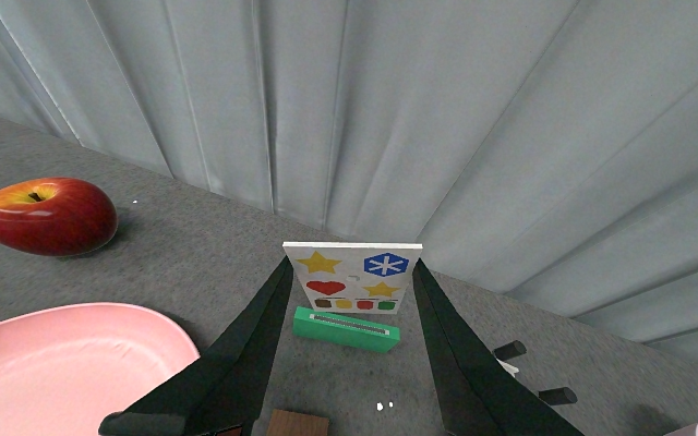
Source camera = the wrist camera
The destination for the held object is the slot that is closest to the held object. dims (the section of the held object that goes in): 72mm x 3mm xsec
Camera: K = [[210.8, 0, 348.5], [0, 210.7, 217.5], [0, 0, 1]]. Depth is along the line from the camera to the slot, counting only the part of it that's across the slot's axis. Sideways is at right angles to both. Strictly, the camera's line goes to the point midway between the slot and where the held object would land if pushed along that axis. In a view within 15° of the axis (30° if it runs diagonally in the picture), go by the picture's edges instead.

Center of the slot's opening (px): (350, 324)
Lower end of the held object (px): (355, 311)
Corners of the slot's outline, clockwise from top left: (314, 314), (385, 329), (385, 333), (313, 318)
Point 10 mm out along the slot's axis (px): (352, 320)
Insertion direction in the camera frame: [-0.21, 0.71, 0.67]
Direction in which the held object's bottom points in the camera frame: [0.04, 0.66, 0.75]
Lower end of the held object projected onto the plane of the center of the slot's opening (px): (347, 324)
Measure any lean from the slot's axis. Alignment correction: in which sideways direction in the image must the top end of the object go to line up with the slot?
Right
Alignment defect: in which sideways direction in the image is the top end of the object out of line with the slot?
Left
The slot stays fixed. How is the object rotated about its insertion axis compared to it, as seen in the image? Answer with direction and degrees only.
counterclockwise 5 degrees
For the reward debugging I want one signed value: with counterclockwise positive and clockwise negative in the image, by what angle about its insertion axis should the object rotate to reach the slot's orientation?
-5°
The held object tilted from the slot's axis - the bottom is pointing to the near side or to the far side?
Far side
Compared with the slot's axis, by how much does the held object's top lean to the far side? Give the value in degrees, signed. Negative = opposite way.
-12
